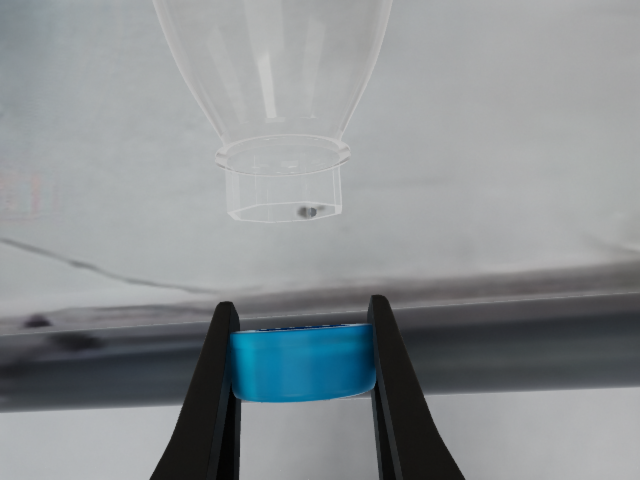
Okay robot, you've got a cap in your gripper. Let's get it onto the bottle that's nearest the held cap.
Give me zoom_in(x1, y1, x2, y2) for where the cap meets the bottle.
zoom_in(20, 90, 350, 420)
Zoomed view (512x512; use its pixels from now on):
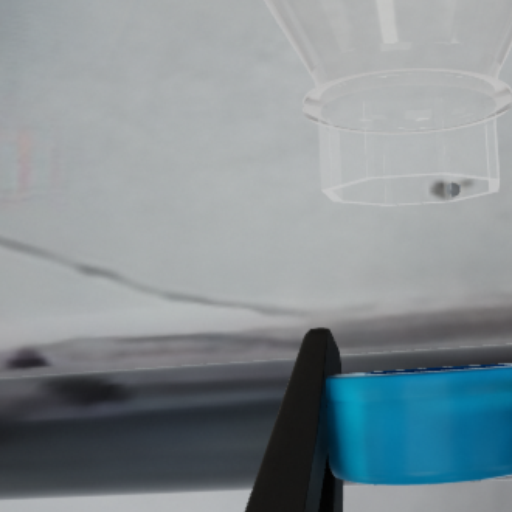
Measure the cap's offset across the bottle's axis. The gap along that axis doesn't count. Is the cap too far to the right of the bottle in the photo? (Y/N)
Y
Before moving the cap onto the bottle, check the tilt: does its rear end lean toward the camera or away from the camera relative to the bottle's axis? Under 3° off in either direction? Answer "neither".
neither
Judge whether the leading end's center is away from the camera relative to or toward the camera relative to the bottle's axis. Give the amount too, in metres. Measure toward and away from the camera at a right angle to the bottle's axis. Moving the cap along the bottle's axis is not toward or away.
Away, 0.0029 m
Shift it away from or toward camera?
Toward
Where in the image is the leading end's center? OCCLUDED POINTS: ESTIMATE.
(436, 369)
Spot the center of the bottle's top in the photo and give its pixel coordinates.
(413, 190)
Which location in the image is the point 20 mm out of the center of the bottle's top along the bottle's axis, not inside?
(420, 327)
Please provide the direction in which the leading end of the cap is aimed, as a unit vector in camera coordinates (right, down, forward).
[-0.06, -0.99, 0.13]
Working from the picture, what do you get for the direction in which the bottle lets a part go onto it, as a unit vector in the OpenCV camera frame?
[-0.06, -0.99, 0.12]
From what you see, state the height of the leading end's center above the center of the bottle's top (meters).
0.0262 m
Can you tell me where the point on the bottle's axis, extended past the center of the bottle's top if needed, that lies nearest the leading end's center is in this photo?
(423, 370)
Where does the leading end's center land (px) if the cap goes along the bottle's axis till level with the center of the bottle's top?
(426, 193)
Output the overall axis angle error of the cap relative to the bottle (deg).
1°
